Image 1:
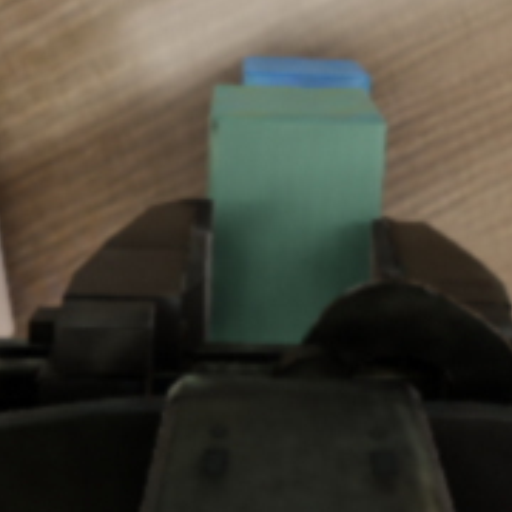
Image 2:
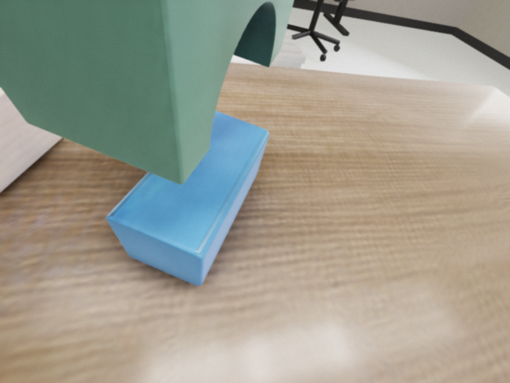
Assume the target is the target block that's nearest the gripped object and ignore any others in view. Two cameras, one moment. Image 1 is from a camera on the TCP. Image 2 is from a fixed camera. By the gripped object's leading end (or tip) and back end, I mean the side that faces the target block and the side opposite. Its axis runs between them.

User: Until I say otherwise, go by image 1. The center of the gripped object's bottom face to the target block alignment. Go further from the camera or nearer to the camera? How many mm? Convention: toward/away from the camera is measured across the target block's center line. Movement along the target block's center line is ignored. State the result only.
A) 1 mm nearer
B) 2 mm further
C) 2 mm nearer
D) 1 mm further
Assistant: B
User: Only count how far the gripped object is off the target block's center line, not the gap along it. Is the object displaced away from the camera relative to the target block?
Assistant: No
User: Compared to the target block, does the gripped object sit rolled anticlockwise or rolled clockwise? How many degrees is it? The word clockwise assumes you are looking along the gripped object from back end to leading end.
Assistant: 0 deg
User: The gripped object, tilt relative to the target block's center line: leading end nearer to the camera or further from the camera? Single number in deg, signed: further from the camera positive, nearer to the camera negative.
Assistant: -2
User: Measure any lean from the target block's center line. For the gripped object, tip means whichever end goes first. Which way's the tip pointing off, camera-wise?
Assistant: Toward the camera.
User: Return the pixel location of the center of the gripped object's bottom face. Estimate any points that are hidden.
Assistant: (282, 234)
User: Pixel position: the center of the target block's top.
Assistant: (299, 203)
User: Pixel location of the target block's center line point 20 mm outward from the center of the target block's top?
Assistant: (302, 229)
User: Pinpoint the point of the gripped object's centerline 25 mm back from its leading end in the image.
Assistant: (285, 282)
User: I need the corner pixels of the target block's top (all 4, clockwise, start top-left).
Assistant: (243, 69), (370, 76), (354, 330), (230, 327)
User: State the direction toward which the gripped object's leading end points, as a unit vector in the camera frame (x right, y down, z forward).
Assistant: [-0.09, -0.16, 0.98]
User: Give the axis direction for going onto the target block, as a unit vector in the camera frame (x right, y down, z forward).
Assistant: [-0.08, -0.12, 0.99]
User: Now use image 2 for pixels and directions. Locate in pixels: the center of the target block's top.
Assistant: (205, 163)
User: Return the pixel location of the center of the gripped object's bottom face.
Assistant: (192, 76)
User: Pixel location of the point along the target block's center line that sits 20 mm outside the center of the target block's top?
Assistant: (205, 112)
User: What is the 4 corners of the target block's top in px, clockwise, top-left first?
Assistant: (207, 106), (270, 129), (201, 259), (101, 216)
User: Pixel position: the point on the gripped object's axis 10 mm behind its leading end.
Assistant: (190, 31)
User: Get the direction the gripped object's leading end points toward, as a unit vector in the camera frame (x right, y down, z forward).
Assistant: [-0.17, 0.57, 0.80]
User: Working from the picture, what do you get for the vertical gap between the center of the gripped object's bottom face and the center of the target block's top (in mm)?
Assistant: 28 mm
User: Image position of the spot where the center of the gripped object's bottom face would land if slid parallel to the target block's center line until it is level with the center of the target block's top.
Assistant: (195, 156)
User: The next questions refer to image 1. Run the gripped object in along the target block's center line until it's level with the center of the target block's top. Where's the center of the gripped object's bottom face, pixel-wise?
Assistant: (281, 197)
